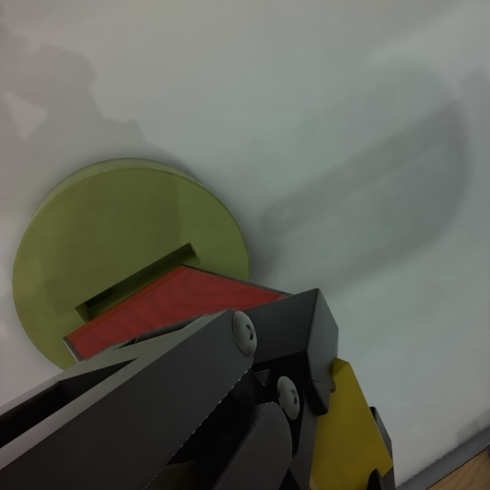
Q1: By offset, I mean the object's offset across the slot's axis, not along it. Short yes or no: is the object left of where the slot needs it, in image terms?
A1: Yes
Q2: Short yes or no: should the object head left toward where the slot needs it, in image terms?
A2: No
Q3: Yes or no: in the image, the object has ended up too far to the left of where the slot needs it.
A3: Yes
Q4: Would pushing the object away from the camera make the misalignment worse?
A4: Yes
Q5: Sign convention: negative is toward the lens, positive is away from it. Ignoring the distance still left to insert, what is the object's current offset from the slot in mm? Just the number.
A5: 2
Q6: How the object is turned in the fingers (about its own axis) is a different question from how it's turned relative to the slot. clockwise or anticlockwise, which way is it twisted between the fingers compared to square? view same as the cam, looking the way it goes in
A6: clockwise
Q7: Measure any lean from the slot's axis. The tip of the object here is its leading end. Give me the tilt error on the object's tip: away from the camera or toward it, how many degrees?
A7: Away from the camera, 9°
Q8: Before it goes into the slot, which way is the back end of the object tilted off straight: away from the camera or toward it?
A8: The back end is tilted 9° toward the camera.
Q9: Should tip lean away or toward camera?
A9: toward
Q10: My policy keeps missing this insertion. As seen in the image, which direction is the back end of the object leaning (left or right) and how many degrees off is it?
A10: Right, 14 degrees
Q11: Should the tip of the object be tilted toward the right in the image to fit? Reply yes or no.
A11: yes
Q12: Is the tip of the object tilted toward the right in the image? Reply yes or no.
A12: no
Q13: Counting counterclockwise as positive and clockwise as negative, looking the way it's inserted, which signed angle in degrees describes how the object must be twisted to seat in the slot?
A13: 3°
